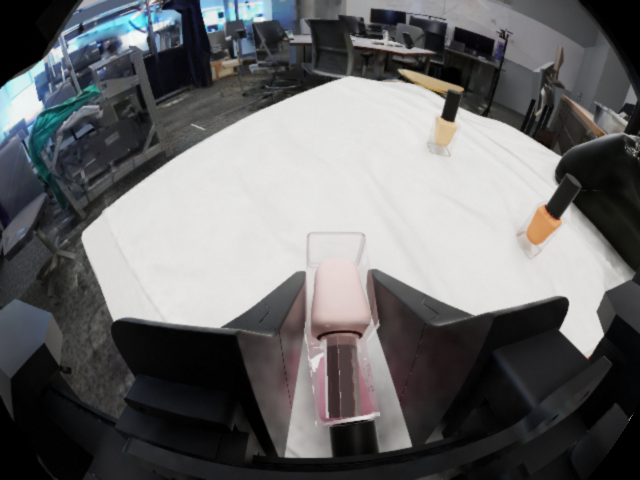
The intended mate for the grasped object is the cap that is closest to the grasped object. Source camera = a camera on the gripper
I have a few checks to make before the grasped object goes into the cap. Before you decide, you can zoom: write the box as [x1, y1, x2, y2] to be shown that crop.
[280, 320, 430, 470]
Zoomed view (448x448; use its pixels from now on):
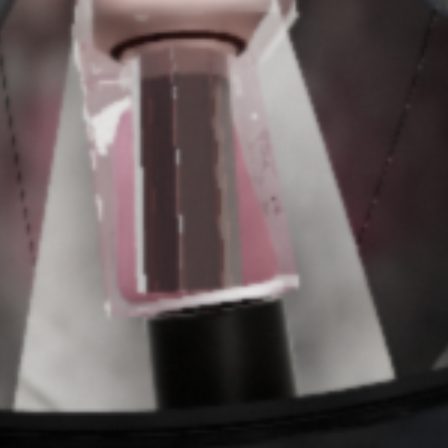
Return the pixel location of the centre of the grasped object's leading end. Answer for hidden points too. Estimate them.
(189, 290)
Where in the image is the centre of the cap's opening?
(213, 306)
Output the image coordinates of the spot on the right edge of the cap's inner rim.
(272, 296)
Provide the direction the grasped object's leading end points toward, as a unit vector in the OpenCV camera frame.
[0.02, 0.77, -0.63]
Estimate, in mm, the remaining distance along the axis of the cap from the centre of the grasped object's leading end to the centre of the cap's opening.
2.5 mm
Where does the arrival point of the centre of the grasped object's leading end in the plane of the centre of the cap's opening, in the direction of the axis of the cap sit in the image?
(192, 309)
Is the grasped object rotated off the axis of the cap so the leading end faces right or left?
left
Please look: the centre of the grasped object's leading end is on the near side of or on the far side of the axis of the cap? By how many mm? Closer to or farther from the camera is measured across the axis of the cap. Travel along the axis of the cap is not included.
Hard to tell from this view: somewhere between 12.0 mm to the near side and 13.0 mm to the far side. A closer look or another angle would help.
